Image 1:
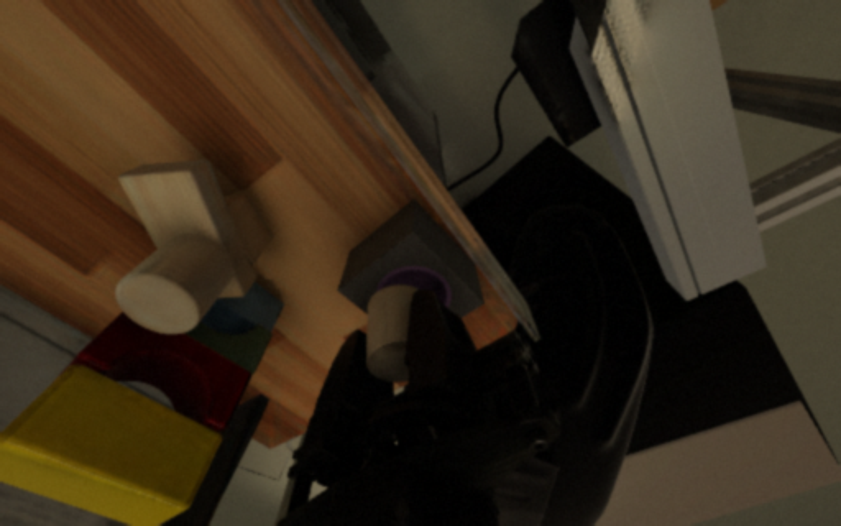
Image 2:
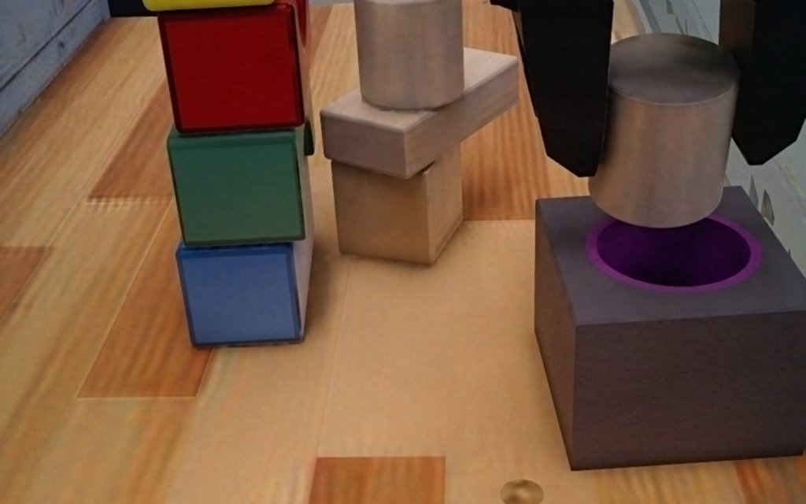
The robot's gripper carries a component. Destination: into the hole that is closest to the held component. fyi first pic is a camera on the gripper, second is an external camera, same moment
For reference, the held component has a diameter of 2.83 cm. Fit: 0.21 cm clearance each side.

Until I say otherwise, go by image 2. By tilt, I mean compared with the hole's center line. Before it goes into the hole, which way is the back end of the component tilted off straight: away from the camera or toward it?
The back end is tilted 9° toward the camera.
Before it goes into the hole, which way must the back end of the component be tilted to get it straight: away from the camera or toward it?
The back end must be tilted 9° away from the camera.
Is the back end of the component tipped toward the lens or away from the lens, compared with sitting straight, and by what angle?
Toward the lens, 9°
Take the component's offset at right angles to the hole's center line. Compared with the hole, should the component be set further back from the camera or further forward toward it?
Further forward
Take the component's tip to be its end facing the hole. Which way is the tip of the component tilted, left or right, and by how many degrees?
Left, 2 degrees
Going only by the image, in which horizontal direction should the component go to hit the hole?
Rightward
